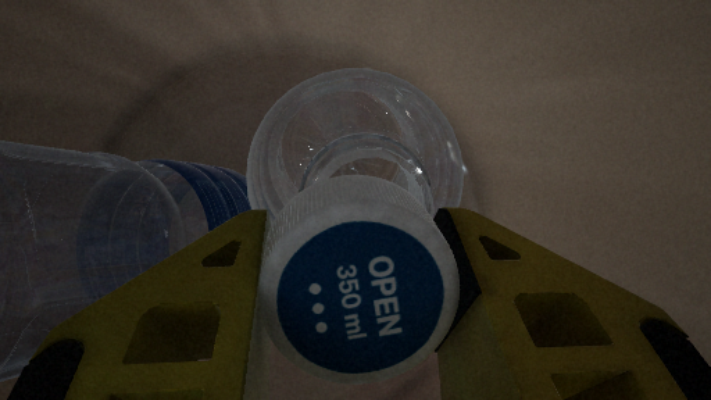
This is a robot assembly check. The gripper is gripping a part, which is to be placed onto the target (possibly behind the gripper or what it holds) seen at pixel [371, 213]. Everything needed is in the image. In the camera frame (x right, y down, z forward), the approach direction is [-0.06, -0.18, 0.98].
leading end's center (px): (353, 260)
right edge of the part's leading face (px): (439, 257)
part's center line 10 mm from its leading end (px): (358, 286)
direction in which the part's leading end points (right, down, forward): [-0.09, -0.29, 0.95]

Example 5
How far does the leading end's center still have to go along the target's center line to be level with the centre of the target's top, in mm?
Can't tell exactly from nearly end-on: roughly 12 to 23 mm. A look from the side would help.
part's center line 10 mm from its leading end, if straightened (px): (356, 279)
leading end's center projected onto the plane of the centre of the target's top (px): (348, 238)

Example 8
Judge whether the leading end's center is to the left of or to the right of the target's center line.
left

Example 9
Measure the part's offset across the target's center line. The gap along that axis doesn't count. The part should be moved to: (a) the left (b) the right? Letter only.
b

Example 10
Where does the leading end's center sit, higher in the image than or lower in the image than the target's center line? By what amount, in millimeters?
5.0 mm lower

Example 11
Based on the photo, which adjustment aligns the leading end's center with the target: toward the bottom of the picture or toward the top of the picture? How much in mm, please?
5.0 mm up

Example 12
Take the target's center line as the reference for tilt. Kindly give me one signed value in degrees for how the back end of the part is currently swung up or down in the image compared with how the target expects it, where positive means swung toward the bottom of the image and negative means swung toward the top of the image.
+7°

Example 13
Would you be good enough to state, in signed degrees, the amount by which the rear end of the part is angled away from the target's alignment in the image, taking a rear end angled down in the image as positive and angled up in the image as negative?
+7°
